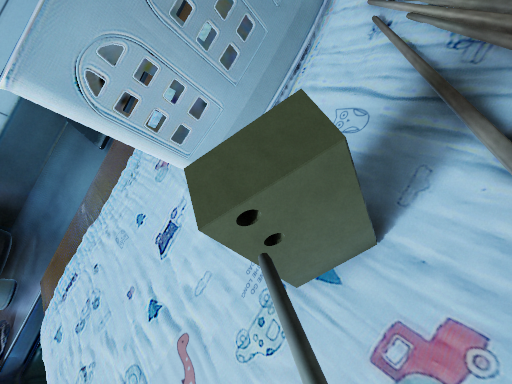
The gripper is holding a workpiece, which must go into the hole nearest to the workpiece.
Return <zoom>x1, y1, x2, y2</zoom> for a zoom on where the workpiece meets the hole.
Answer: <zoom>180, 160, 360, 340</zoom>
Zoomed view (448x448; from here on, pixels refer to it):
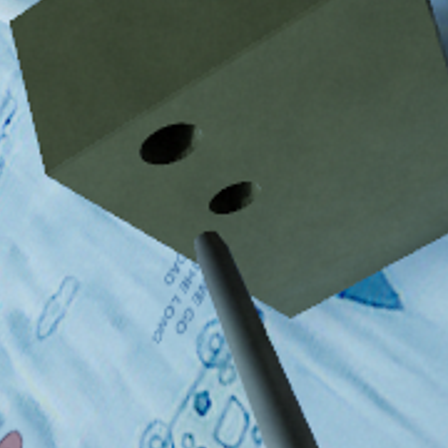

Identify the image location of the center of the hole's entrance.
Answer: (171, 144)

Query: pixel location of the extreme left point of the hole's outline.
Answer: (140, 157)

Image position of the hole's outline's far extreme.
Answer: (177, 161)

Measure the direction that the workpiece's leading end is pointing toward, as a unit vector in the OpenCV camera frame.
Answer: [-0.32, -0.68, 0.66]

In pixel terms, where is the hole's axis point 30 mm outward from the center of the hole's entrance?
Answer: (274, 404)

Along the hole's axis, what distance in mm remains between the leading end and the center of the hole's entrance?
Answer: 12.2 mm

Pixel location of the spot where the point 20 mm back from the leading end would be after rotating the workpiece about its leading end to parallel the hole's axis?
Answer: (283, 433)

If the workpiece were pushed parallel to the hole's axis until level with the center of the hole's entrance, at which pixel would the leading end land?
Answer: (170, 148)

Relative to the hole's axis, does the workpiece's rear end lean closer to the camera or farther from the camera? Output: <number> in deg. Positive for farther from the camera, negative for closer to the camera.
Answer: -3

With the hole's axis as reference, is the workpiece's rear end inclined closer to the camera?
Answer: Yes

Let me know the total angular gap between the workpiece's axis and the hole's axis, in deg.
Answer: 3 degrees
